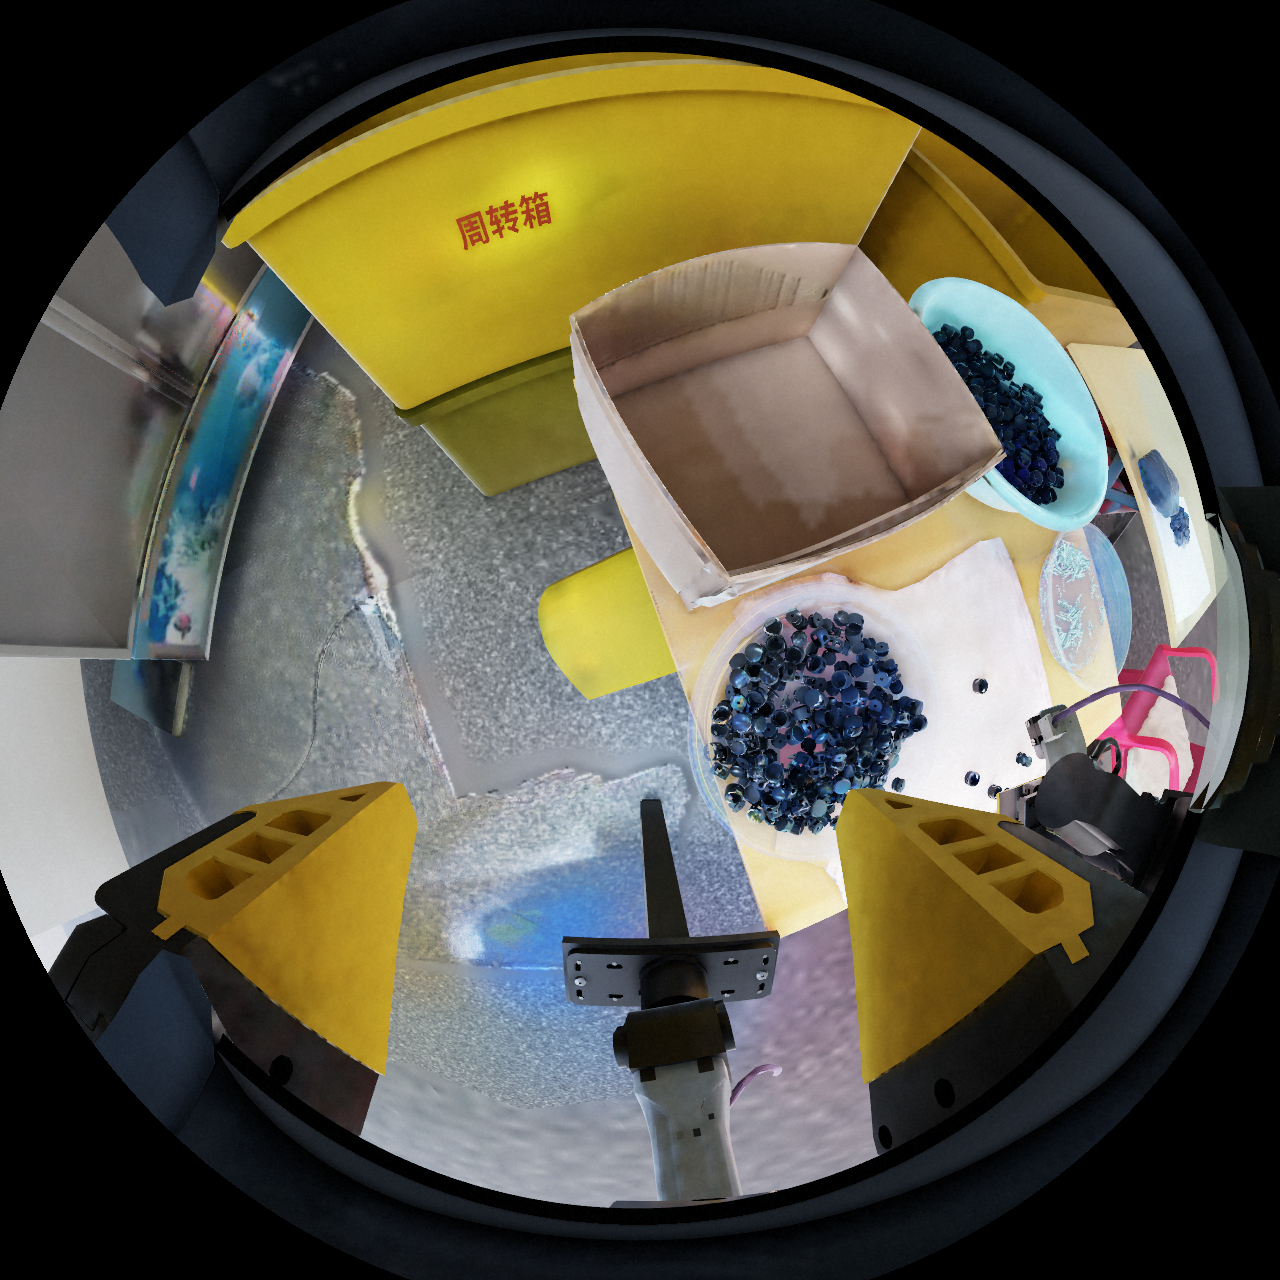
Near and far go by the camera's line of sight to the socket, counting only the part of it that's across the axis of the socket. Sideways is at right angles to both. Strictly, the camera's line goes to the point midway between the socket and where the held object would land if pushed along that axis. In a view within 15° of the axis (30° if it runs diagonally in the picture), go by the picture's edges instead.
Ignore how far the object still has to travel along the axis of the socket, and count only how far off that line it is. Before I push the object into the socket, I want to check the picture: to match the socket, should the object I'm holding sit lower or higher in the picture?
lower
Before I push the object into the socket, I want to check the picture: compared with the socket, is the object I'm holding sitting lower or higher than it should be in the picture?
higher
